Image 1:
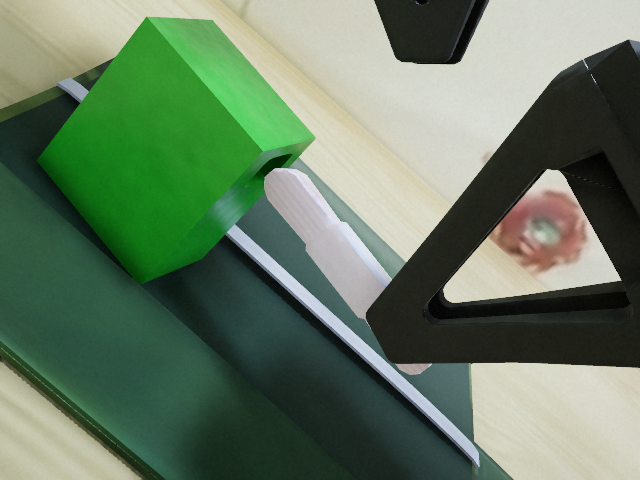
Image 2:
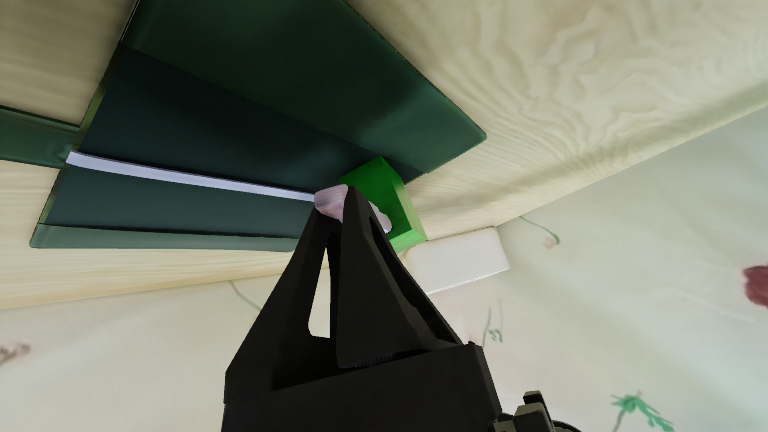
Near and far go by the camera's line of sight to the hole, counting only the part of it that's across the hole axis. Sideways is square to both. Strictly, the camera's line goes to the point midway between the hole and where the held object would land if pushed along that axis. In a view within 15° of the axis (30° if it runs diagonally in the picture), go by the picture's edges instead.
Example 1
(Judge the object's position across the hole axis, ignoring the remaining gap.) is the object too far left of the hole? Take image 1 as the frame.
no
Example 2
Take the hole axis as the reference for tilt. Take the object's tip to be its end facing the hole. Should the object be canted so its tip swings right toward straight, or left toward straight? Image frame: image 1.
Left
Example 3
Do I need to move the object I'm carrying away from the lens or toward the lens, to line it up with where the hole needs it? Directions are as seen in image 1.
I need to move it away from the lens.
